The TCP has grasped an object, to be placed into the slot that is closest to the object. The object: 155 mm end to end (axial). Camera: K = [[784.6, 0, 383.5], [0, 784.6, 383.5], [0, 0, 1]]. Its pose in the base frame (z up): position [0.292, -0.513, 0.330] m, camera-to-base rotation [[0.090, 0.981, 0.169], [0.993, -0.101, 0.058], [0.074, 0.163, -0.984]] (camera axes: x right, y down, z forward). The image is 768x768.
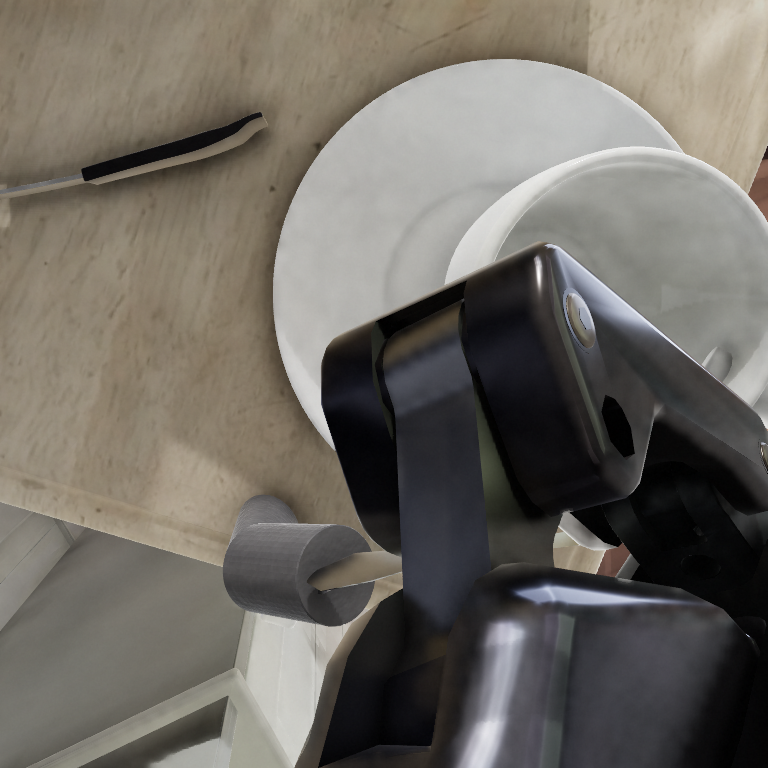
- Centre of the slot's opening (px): (338, 575)
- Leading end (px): (314, 575)
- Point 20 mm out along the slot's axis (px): (375, 579)
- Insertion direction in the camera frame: [-0.65, 0.12, 0.75]
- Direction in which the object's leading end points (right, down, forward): [-0.60, 0.26, 0.76]
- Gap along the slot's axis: 3.4 mm
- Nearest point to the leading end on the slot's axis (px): (344, 575)
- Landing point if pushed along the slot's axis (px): (308, 574)
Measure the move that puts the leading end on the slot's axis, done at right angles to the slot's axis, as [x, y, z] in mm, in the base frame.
[4.1, 9.5, -6.5]
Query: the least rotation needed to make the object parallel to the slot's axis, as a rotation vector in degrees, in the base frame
[-1, 7, -5]
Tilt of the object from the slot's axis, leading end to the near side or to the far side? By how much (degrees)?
Far side, 4.3°
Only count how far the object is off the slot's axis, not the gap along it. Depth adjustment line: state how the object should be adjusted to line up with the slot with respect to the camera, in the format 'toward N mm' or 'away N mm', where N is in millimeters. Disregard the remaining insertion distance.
away 12.2 mm
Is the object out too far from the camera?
No
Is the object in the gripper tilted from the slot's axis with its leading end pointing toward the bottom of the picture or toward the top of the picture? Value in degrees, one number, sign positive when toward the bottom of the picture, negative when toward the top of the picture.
7.4
